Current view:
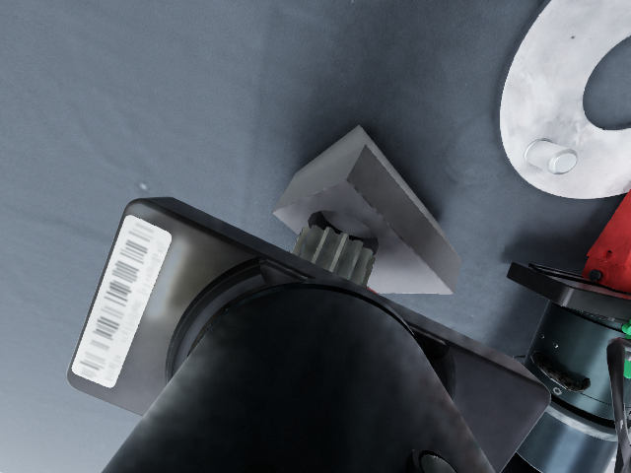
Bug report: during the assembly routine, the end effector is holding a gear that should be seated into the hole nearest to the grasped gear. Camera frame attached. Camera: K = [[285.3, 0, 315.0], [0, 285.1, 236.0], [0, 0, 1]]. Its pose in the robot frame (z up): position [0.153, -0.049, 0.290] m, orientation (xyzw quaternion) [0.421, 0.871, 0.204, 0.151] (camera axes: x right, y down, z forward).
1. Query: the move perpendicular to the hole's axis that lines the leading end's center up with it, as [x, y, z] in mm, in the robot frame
[3.8, 1.8, -2.7]
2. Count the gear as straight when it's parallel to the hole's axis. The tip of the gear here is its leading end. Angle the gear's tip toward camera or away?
away
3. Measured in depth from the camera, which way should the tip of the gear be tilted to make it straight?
Away from the camera
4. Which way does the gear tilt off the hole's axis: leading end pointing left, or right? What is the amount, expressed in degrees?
Left, 3°
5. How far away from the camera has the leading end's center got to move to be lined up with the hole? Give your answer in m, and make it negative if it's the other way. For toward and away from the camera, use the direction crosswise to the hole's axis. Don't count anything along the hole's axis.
+0.0050
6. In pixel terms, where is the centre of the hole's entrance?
(342, 236)
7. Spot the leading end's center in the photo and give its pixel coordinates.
(337, 246)
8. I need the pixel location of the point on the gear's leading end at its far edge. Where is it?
(331, 256)
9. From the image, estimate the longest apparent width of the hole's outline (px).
76 px
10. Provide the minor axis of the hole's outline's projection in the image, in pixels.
38 px
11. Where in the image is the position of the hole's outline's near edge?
(351, 216)
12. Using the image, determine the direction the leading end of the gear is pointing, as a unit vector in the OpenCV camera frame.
[0.38, -0.85, 0.35]
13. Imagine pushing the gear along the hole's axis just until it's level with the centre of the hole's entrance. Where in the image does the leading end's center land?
(344, 231)
